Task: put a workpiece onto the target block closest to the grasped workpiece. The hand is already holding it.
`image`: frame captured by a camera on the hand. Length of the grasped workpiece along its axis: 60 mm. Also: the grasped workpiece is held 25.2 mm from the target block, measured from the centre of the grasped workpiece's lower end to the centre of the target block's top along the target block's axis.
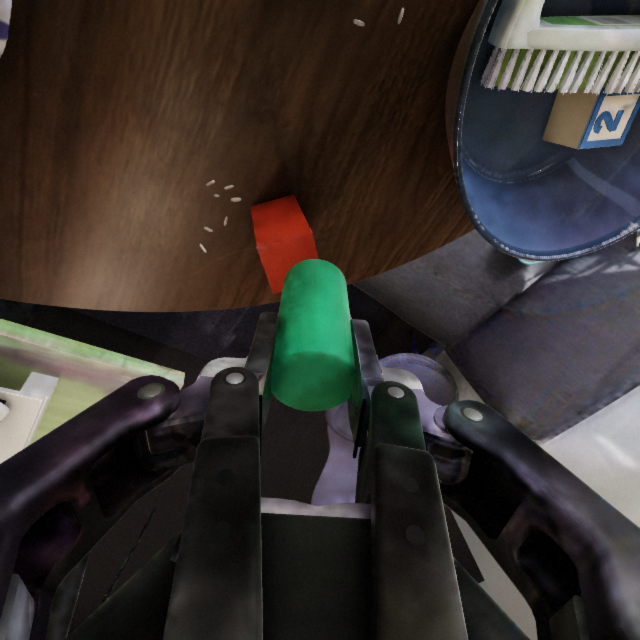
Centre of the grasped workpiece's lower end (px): x=314, y=286
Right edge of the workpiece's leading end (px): x=345, y=279
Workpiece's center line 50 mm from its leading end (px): x=312, y=361
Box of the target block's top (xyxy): [256, 232, 323, 295]
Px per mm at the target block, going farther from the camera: 1.7
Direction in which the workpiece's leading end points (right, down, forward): [0.00, -0.60, 0.80]
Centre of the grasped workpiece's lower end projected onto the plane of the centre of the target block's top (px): x=305, y=261
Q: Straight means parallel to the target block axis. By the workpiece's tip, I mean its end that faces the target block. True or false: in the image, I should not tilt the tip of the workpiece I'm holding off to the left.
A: False
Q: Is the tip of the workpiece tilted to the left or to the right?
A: The tip is tilted to the right.
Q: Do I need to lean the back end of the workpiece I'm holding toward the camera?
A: No.
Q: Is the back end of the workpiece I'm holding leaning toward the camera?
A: Yes.
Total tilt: 12 deg
